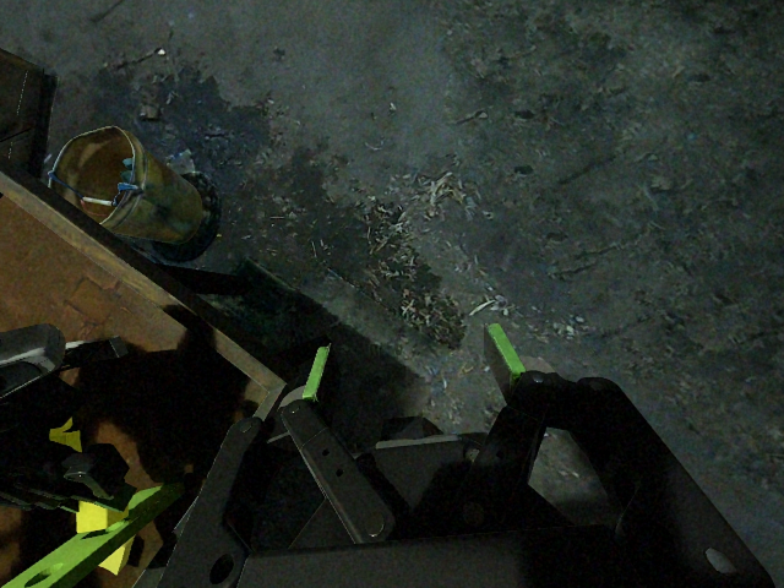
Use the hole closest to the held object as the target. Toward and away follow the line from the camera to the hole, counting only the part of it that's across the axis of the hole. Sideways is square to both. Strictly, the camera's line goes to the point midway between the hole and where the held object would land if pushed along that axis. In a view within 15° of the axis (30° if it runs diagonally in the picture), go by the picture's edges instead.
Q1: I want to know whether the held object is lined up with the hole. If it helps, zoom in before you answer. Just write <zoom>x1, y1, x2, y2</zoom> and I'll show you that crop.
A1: <zoom>30, 458, 160, 588</zoom>
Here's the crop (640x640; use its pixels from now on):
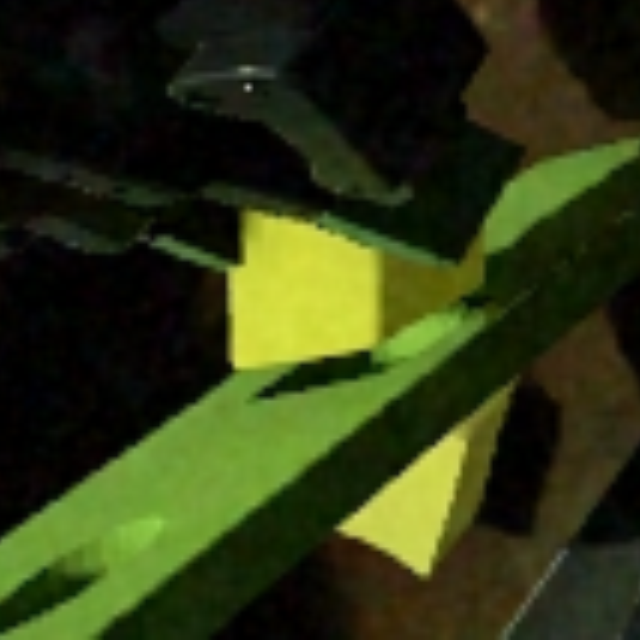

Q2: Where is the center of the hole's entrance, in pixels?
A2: (378, 345)

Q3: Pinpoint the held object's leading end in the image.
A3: (365, 326)

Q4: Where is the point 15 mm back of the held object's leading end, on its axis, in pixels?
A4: (360, 255)

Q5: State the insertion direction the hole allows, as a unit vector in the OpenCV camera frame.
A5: [0.24, 0.97, -0.04]

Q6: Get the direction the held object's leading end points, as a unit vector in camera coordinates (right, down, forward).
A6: [0.19, 0.97, -0.12]

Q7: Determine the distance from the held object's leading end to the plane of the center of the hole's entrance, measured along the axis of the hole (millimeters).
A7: 8.5 mm

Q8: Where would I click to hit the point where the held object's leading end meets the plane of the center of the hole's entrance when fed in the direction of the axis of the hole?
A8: (372, 364)

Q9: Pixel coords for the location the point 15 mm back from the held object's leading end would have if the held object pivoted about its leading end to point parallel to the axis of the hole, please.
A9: (352, 259)

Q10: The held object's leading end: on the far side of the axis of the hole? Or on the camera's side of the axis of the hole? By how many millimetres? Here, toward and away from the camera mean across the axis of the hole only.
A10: Can't tell exactly from this view: probably between 16.0 mm to the camera's side and 0.0 mm. I'd look again from closer, or from another side.

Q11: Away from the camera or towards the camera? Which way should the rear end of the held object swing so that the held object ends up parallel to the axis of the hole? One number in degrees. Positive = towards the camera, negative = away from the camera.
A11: 1
